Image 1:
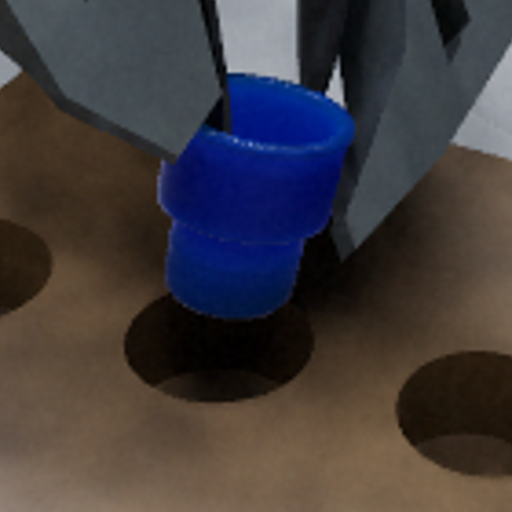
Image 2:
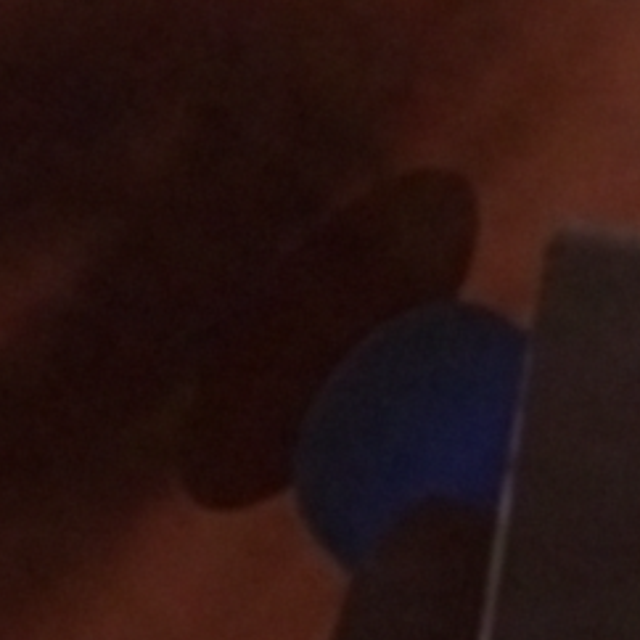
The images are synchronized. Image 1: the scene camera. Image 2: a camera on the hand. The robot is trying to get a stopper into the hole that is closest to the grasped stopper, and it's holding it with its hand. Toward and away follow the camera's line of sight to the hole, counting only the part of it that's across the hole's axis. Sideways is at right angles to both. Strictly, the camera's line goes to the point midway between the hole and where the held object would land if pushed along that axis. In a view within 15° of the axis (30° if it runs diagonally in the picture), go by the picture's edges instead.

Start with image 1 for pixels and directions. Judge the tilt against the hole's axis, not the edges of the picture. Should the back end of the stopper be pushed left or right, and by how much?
Left, 7°

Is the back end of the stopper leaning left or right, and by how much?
Right, 7°

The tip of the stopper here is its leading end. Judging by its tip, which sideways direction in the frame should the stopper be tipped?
Right

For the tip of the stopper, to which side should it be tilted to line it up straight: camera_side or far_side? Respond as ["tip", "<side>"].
["tip", "far_side"]

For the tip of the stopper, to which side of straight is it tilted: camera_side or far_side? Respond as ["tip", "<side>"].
["tip", "camera_side"]

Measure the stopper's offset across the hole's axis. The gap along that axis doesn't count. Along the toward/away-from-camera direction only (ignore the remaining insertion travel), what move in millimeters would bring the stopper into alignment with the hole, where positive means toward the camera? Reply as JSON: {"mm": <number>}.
{"mm": 1.7}

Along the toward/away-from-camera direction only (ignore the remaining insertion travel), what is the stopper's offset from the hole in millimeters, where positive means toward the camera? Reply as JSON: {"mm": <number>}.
{"mm": -1.7}
